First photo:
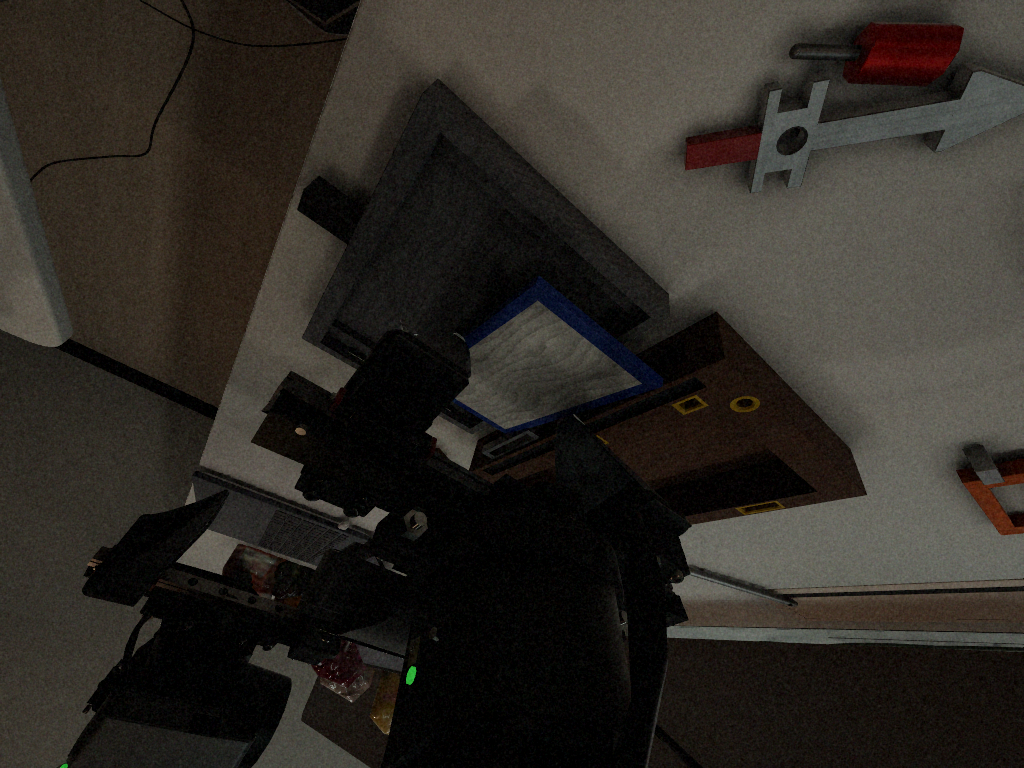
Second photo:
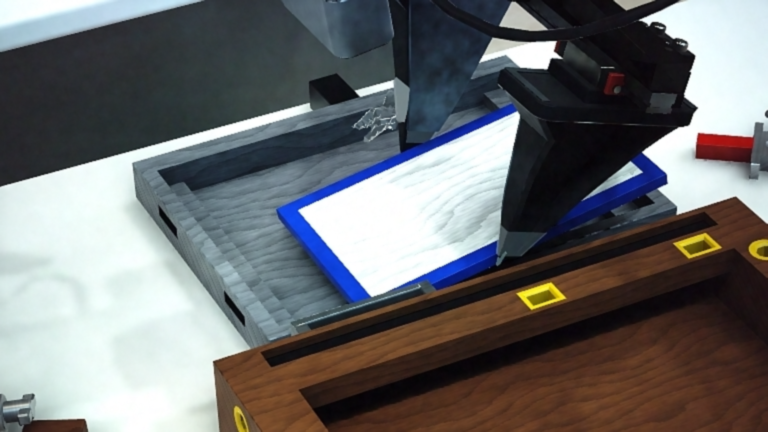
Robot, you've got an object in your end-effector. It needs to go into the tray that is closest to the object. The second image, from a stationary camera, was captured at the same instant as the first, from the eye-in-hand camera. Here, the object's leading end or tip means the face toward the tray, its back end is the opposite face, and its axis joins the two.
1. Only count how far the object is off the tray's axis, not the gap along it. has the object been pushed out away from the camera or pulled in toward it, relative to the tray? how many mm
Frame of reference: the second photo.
pulled in toward the camera, 26.0 mm
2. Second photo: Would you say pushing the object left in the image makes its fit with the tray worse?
No
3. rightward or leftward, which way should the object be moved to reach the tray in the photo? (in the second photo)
leftward
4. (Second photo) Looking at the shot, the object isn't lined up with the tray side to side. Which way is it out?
Right
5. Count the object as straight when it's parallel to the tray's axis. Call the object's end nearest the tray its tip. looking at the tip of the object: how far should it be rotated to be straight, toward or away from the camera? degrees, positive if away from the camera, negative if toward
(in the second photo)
-4°
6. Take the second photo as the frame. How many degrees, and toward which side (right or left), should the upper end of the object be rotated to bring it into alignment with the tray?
8° to the right
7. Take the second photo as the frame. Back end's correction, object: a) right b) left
a
